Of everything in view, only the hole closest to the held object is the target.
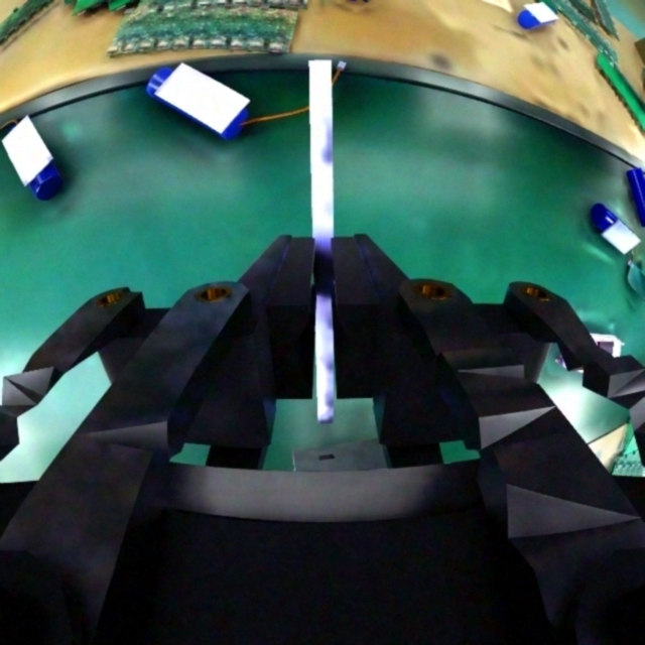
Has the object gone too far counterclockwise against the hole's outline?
No
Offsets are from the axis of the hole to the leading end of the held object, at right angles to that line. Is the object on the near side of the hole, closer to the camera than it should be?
No
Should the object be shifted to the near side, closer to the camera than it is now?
Yes
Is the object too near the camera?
No
